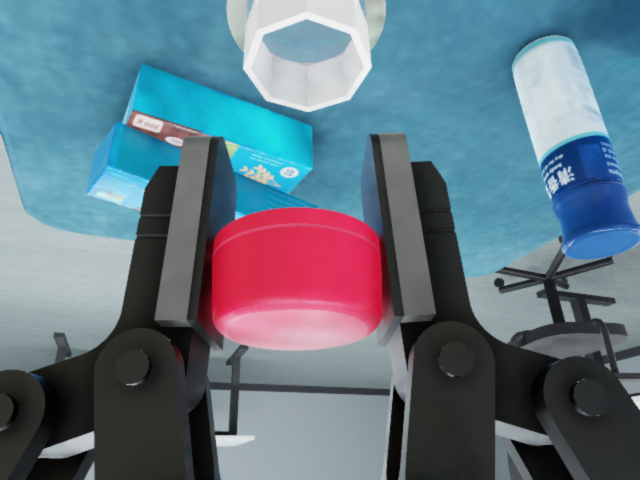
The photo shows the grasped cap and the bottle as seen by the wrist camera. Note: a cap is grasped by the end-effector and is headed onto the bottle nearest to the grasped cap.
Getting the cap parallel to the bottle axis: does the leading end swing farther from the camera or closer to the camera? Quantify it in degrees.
0°
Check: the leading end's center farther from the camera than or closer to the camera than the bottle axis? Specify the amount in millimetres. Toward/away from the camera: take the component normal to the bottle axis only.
11.7 mm farther
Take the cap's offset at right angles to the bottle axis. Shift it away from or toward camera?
Toward
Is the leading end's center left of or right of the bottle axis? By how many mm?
2.3 mm left
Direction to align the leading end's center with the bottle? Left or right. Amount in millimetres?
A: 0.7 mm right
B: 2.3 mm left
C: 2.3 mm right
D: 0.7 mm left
C
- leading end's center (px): [297, 248]
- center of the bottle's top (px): [307, 67]
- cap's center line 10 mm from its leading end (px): [297, 299]
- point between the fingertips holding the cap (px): [297, 185]
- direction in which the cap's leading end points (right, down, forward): [-0.03, -0.89, 0.45]
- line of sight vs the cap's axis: 64°
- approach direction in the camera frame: [-0.03, -0.89, 0.45]
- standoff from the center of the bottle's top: 34.0 mm
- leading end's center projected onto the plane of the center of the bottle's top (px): [296, 109]
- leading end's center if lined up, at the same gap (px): [310, 217]
